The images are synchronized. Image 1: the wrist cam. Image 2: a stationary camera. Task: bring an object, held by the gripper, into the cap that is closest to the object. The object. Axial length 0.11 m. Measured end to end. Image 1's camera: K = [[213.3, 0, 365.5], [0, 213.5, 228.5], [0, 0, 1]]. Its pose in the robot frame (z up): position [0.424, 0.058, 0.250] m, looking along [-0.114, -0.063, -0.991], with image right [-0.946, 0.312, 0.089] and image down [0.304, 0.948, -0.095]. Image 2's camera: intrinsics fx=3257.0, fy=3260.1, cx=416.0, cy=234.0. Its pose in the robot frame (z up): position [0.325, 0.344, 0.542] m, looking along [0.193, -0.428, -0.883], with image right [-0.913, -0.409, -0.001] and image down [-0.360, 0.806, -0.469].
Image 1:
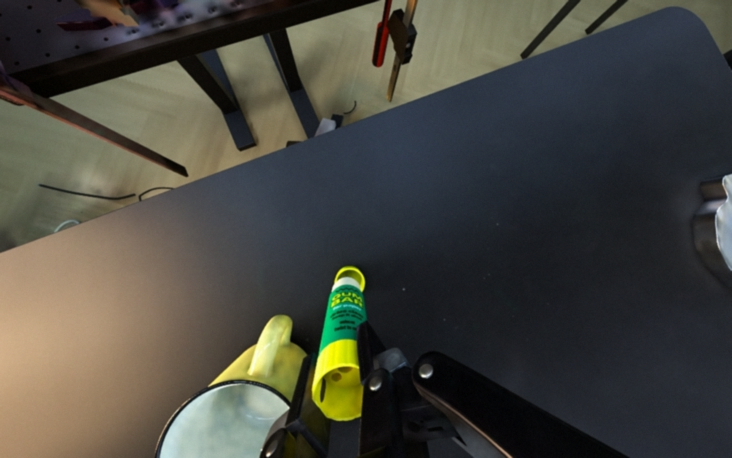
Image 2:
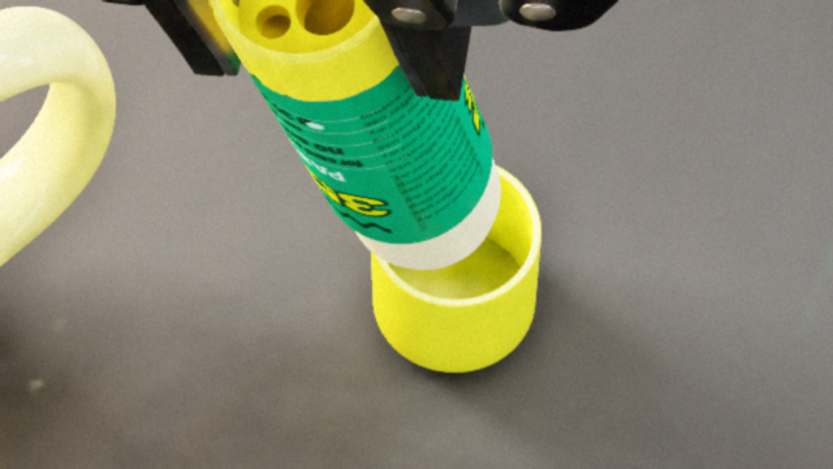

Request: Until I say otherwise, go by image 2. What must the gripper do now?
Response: Swing the object's tail end 9° right and 10° away from the camera, pivoting on its leading end. Move the object 4.8 mm right and 0.8 mm away from the camera. Then slide it straight in.
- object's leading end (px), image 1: (346, 289)
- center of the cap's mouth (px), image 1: (349, 283)
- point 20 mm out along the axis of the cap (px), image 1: (350, 286)
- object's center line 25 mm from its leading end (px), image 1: (346, 301)
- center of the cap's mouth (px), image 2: (455, 230)
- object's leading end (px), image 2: (428, 203)
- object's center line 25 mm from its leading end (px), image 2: (404, 157)
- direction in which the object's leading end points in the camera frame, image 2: [0.17, 0.30, 0.94]
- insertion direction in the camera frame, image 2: [0.00, 0.47, 0.88]
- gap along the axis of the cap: 11.2 mm
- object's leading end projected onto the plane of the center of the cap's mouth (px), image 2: (428, 233)
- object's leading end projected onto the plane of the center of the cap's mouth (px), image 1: (346, 287)
